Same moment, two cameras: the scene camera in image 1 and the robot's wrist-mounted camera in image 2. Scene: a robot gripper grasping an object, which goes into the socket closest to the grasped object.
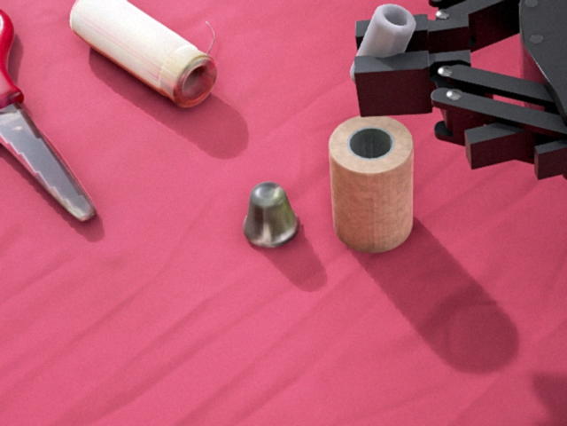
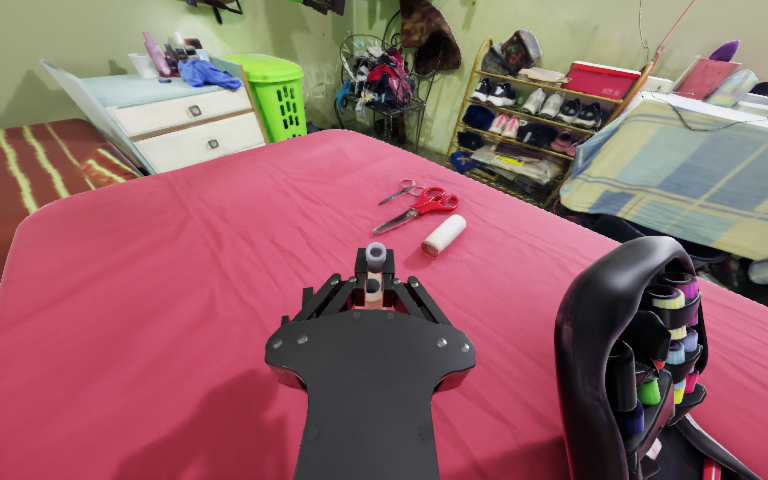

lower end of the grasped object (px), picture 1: (368, 79)
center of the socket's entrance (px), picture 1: (370, 143)
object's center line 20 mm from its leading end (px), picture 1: (390, 29)
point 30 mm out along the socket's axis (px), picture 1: (369, 70)
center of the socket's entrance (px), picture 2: (371, 285)
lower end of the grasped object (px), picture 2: (375, 265)
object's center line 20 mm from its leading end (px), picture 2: (375, 254)
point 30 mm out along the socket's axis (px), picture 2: (371, 260)
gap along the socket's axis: 24 mm
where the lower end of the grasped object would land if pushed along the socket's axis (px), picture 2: (374, 285)
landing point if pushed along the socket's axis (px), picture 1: (370, 137)

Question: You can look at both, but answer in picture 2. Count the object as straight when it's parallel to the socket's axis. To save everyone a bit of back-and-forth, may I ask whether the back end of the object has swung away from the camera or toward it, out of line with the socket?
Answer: Toward

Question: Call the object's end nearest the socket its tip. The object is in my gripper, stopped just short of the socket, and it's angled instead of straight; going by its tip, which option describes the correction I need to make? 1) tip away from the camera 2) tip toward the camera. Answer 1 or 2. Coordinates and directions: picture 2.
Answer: 2

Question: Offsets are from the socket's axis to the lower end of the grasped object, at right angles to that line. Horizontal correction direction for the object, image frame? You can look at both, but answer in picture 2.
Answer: left
